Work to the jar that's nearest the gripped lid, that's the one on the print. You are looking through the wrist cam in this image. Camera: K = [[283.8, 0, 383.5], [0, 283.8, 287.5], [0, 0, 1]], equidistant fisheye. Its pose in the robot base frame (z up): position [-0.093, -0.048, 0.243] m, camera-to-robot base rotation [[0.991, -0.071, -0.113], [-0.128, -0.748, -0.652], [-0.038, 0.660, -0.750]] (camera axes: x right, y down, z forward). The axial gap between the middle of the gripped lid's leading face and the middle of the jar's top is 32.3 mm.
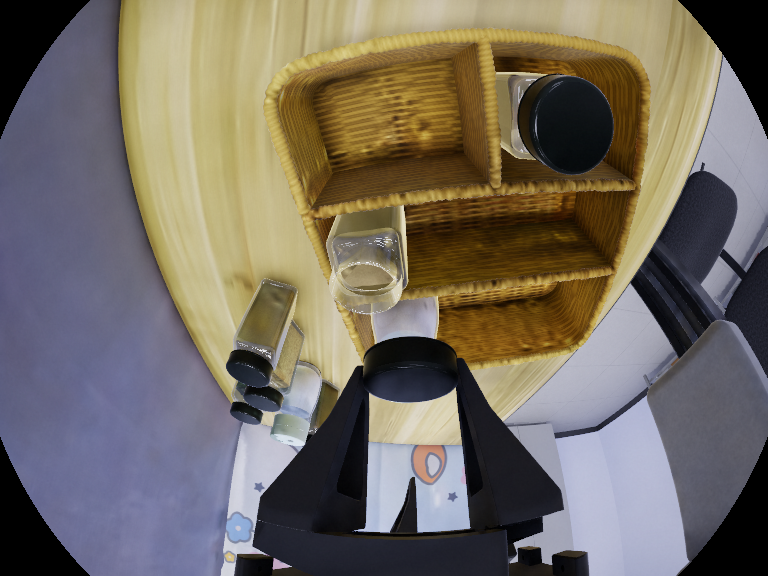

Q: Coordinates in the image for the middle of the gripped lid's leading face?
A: (410, 361)
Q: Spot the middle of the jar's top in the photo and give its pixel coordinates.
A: (365, 290)
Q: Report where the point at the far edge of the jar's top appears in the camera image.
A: (365, 315)
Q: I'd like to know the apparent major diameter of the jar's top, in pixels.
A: 74 px
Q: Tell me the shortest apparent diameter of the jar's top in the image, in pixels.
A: 55 px
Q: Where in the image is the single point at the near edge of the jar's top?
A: (364, 259)
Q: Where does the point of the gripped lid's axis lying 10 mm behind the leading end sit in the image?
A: (410, 380)
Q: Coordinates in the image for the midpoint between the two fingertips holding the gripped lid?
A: (410, 368)
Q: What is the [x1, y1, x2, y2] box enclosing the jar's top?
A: [328, 259, 402, 315]
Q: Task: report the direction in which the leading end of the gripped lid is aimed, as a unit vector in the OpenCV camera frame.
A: [0.03, -0.73, 0.68]
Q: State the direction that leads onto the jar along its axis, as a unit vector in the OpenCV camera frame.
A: [0.04, -0.66, 0.75]
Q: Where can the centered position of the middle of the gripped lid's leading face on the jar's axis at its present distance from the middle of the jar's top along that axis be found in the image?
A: (358, 340)
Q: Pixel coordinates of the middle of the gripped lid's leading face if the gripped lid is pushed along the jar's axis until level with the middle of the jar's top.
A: (408, 311)
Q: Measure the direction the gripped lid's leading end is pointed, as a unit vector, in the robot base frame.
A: [0.01, 0.10, -1.00]
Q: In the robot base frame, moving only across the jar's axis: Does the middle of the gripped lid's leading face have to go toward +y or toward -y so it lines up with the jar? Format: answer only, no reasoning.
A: +y
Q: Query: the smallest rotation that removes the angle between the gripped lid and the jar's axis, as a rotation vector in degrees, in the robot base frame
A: [-6, 1, 0]
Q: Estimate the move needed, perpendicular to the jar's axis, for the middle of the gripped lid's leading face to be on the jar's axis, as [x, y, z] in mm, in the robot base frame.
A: [-21.0, 17.3, 0.0]
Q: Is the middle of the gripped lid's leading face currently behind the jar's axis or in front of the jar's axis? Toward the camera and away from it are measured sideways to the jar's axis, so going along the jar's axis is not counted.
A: Behind
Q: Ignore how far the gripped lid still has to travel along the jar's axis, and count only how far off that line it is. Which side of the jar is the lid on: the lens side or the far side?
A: the far side
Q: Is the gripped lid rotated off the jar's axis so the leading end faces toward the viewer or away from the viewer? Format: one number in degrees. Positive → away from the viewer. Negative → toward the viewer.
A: -6
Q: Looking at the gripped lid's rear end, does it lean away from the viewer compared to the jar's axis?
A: Yes
